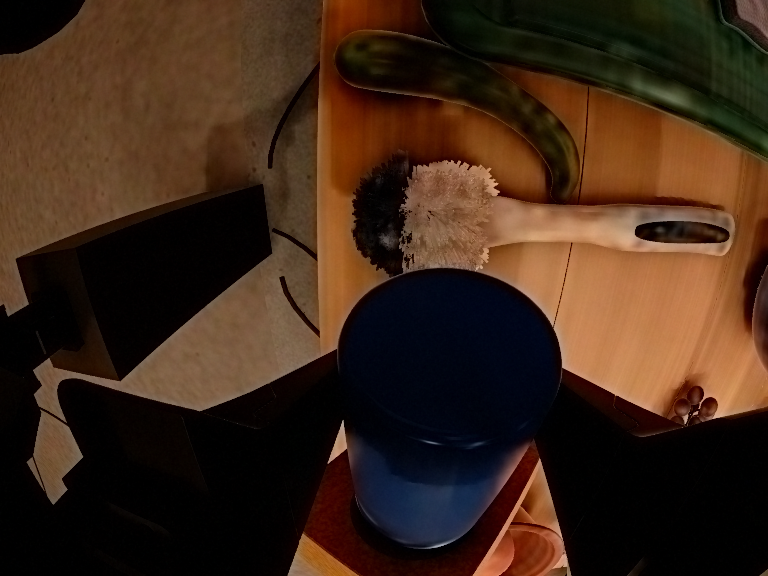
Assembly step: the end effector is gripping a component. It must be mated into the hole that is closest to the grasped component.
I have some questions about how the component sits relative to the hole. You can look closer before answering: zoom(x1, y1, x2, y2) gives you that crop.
zoom(210, 106, 680, 576)
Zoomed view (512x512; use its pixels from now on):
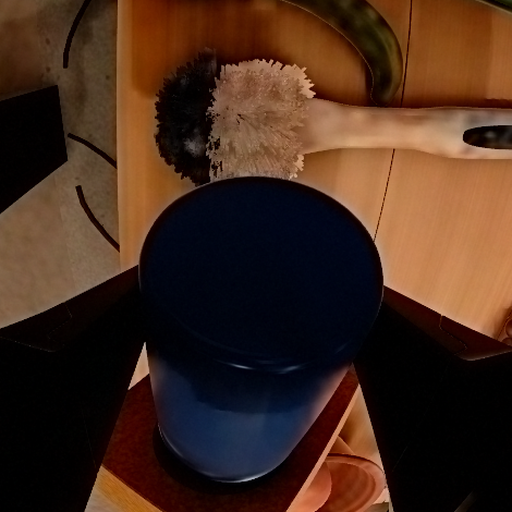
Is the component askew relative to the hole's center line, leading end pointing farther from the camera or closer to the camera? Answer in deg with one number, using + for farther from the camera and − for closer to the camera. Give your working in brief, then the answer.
If it were straight, the component would be seen about 37° from end-on
It's seen about 17° from end-on
Its tail end leans 37 - 17 = 20° closer to the camera, so its leading end points farther from the camera
So: 20
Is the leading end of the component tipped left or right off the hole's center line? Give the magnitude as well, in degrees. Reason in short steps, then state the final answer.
Leading end at [230, 413]
50 mm back along its center line: [242, 367]
If it were straight, that would be at [238, 324]
The difference has a component of 5.9 px right
At about 3.12 px/mm, that's 5.9 / 3.12 = 1.9 mm
Its tail end leans asin(1.9 / 50) = 2° that way, so its leading end points left
So: left, 2°
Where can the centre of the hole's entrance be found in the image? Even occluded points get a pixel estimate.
[222, 435]
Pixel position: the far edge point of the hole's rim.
[226, 385]
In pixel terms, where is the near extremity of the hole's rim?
[216, 494]
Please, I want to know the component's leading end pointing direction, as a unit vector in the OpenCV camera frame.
[0.02, 0.74, 0.67]
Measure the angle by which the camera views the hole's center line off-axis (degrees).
34°
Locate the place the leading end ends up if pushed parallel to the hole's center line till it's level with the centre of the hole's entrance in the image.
[228, 435]
